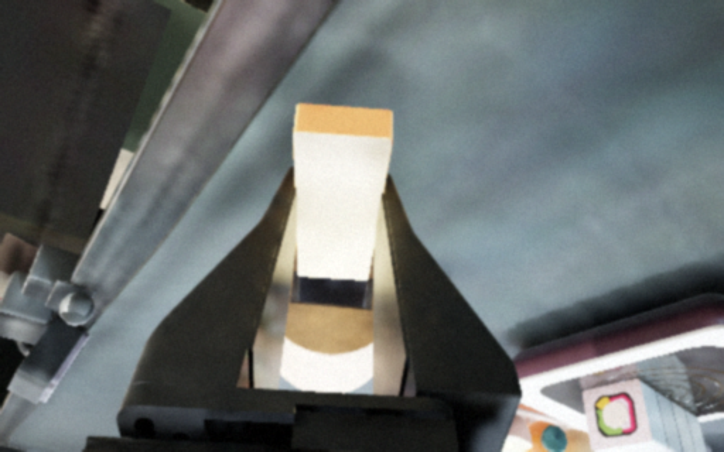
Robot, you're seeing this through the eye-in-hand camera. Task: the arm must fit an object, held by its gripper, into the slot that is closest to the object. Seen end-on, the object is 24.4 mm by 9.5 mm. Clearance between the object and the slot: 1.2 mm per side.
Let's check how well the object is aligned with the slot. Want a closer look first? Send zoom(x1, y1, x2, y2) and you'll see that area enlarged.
zoom(150, 90, 470, 410)
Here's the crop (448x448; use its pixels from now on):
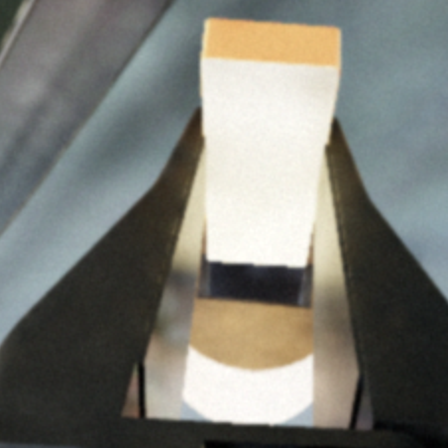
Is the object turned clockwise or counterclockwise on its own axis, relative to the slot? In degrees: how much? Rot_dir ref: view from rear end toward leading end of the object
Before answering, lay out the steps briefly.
Across its leading end, its midline runs from [208, 244] to [306, 250]
Matched to the slot, that would run from [208, 243] to [306, 251]
So it's rolled about 2° counterclockwise
Final answer: Counterclockwise, 2 deg
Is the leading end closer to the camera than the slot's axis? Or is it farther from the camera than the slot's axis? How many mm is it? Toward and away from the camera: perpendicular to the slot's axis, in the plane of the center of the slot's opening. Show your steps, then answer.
Leading end at [257, 247], slot at [255, 280]
Gap along the axis ≈ 25.4 mm
Pushed straight in, it lands at [253, 294]
Its miss has a component of 14.0 px closer to the camera
Scale that way ≈ 3.22 px/mm
Offset = 14.0 / 3.22 = 4.3 mm
Final answer: Closer, 4.3 mm
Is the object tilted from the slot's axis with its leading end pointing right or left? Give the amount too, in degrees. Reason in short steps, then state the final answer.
Leading end at [257, 247]
50 mm back along its center line: [266, 127]
If it were straight, that would be at [269, 121]
The difference has a component of 2.6 px left
At about 4.97 px/mm, that's 2.6 / 4.97 = 0.5 mm
Its rear end leans asin(0.5 / 50) = 1° that way, so its leading end points right
Final answer: Right, 1 deg
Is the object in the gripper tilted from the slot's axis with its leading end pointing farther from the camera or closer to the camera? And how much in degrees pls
Farther, 2 deg
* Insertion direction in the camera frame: [-0.09, 0.57, 0.82]
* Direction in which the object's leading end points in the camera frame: [-0.07, 0.54, 0.84]
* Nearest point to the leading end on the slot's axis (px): [260, 232]
